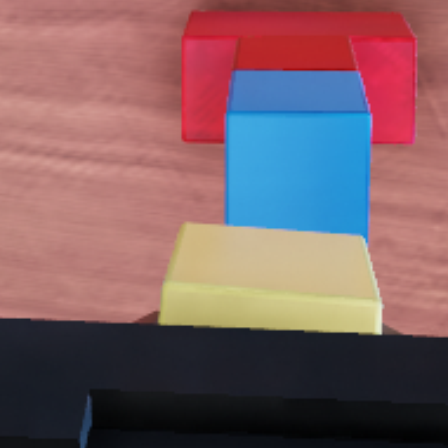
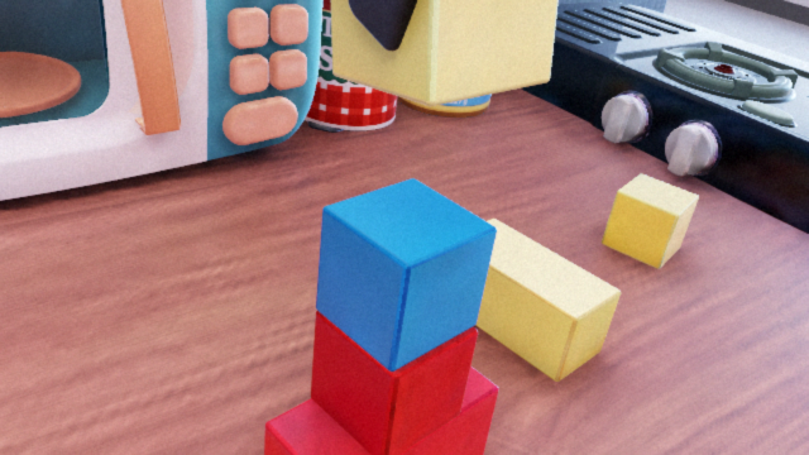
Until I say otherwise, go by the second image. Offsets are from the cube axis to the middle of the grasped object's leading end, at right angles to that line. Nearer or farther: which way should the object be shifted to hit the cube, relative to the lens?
Farther
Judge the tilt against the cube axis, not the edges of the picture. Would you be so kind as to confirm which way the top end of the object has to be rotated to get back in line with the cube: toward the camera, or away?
Toward
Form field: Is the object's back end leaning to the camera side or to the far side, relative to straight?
The back end leans 6° to the far side.
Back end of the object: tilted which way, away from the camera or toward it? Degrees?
Away from the camera, 6°
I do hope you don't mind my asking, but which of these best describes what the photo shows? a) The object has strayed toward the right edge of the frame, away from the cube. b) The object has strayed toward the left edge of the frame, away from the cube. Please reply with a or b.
a
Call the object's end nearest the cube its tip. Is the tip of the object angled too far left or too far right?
Too far right
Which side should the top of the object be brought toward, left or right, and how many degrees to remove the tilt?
Right, 6°
